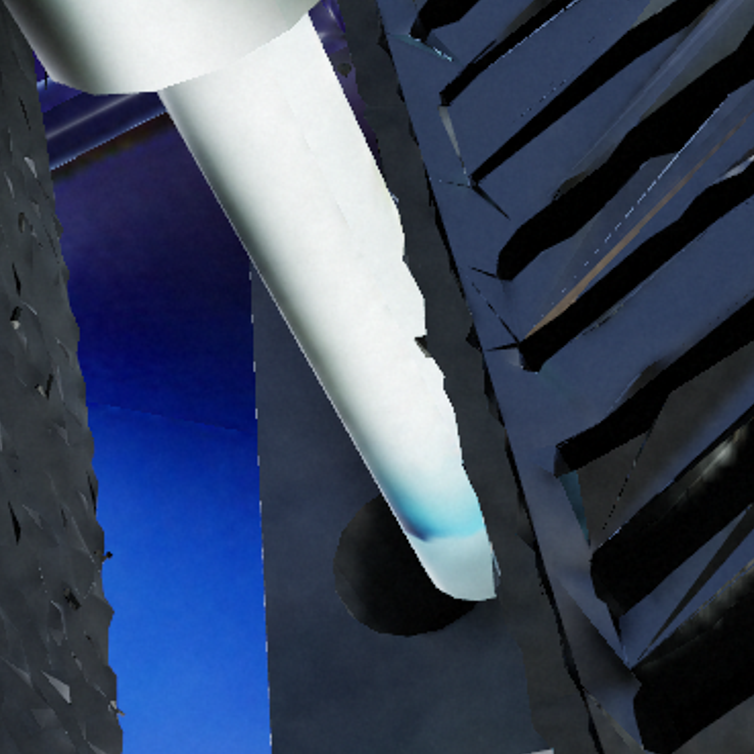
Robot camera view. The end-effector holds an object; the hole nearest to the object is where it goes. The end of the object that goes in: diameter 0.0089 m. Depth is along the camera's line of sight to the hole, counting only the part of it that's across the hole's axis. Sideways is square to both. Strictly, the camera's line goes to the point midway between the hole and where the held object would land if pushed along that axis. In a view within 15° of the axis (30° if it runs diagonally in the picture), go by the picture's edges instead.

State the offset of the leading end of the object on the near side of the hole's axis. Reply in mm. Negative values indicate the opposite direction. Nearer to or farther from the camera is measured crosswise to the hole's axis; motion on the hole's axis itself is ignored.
+4

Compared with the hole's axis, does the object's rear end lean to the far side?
Yes

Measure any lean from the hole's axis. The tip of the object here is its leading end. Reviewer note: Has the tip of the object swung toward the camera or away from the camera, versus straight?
The tip has swung 4.3° toward the camera.

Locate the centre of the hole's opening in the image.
[414, 555]

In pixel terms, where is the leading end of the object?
[482, 547]

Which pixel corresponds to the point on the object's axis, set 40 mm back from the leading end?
[282, 152]

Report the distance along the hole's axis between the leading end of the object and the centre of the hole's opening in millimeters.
3 mm

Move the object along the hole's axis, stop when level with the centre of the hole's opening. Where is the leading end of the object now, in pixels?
[492, 564]

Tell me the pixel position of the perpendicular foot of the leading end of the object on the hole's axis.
[404, 538]

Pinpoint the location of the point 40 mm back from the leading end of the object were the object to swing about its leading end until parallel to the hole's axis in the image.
[283, 191]
